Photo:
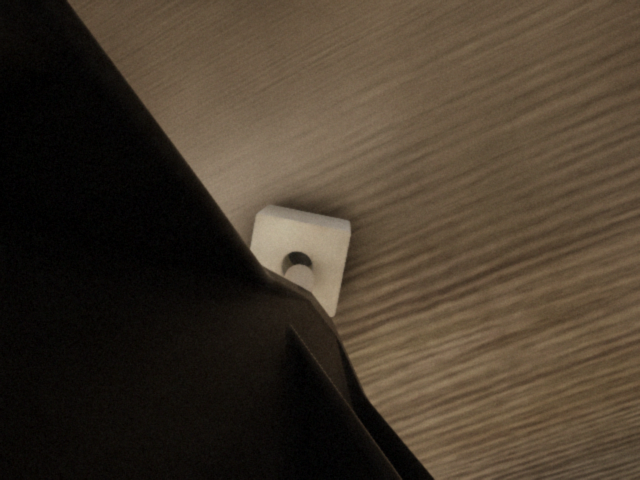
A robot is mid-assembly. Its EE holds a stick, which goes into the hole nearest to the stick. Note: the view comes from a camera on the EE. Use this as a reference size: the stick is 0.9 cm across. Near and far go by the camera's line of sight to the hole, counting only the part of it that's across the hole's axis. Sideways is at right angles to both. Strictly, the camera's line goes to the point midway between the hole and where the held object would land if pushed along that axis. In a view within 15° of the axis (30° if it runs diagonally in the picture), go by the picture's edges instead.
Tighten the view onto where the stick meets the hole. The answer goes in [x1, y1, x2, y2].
[240, 220, 340, 320]
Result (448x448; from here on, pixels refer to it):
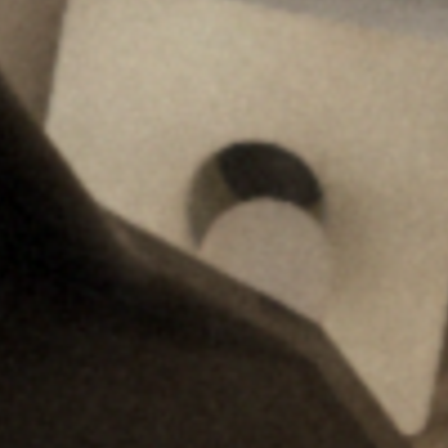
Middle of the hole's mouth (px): [254, 210]
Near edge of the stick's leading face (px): [291, 201]
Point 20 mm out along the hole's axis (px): [206, 322]
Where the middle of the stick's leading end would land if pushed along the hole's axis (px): [271, 248]
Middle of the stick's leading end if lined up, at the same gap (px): [250, 220]
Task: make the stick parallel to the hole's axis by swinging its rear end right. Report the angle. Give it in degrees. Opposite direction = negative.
-1
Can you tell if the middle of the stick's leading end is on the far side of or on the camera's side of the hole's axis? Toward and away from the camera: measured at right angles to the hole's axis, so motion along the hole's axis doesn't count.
Far side
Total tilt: 1 deg
